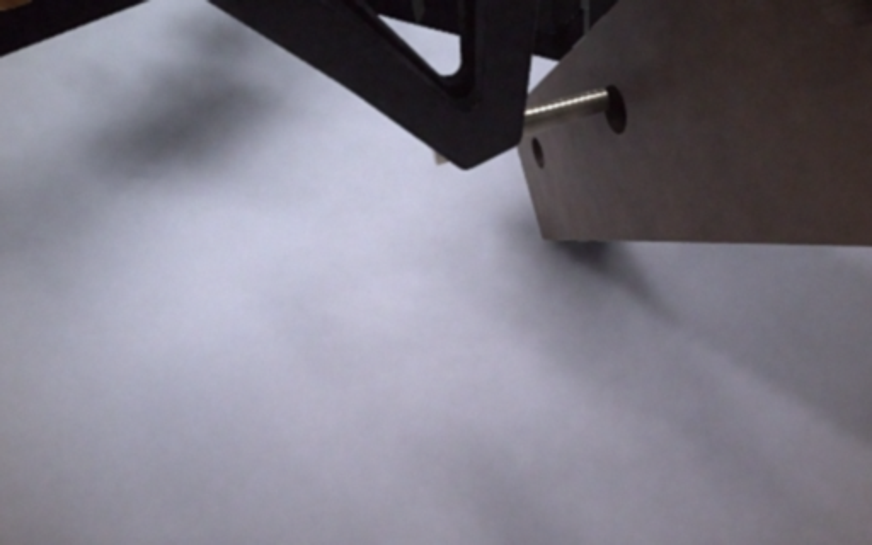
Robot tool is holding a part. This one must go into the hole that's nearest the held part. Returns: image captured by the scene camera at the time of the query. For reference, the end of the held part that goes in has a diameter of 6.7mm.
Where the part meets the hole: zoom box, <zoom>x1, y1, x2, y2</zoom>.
<zoom>490, 0, 670, 180</zoom>
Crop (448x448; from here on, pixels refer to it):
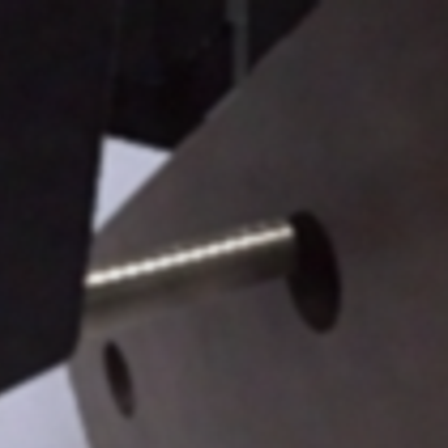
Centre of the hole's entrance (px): [310, 272]
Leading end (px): [286, 244]
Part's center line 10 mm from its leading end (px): [179, 275]
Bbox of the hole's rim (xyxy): [282, 210, 341, 333]
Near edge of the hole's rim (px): [338, 265]
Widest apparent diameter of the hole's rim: 126 px
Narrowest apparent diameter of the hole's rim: 54 px
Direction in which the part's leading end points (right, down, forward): [0.96, -0.28, 0.04]
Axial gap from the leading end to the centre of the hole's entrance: 0.0023 m
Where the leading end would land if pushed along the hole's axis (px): [311, 237]
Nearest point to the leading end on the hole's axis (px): [286, 279]
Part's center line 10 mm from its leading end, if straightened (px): [180, 275]
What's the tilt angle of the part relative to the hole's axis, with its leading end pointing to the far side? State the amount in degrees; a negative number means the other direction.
-1
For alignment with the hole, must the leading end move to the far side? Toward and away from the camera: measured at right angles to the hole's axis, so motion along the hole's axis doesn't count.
Yes
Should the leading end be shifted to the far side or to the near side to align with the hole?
Far side
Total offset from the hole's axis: 0.0033 m
